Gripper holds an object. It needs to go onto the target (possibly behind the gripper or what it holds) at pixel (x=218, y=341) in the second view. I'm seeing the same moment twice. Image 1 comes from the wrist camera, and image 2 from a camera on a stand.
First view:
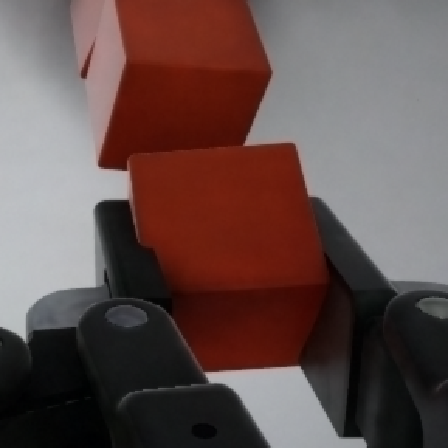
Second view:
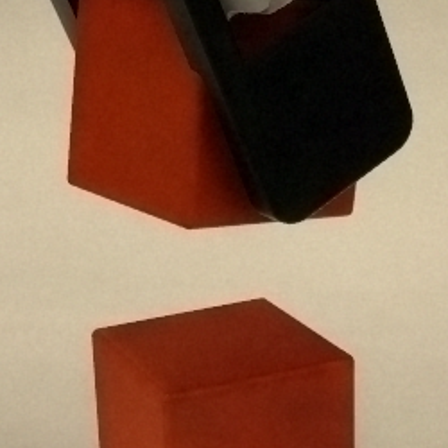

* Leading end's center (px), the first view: (206, 195)
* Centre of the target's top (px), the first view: (182, 123)
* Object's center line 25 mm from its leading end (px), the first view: (230, 330)
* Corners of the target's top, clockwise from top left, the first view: (126, 58), (276, 72), (231, 181), (95, 170)
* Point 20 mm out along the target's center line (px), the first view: (201, 204)
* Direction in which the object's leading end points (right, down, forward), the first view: [-0.03, -0.80, 0.61]
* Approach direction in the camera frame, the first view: [-0.03, -0.70, 0.71]
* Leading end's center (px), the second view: (207, 200)
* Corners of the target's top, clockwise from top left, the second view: (88, 327), (265, 294), (358, 356), (163, 396)
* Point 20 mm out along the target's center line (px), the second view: (212, 188)
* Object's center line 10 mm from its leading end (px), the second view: (215, 119)
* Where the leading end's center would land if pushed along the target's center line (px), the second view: (213, 339)
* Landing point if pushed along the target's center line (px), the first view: (187, 122)
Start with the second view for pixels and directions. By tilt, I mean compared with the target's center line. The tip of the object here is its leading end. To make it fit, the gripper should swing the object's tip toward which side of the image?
Right
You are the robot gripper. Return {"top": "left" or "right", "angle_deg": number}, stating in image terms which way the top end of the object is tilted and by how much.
{"top": "right", "angle_deg": 7}
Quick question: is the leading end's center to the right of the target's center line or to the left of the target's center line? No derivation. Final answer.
Left
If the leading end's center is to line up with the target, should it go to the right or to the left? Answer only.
Right
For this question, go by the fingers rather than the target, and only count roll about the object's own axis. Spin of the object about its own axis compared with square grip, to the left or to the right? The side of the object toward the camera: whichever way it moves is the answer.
Right
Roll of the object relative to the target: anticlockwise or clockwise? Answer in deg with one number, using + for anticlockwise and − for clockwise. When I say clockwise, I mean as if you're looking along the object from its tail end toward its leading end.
14
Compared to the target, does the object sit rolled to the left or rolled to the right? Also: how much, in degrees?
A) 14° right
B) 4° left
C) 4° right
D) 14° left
A
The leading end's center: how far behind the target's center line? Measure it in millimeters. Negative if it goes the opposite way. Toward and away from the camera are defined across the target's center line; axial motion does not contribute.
0.7
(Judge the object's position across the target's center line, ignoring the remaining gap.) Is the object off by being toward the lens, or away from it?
Away from the lens, 0.7 mm.
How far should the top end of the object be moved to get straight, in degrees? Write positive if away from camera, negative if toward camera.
-4°
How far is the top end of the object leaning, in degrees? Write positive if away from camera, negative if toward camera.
+4°
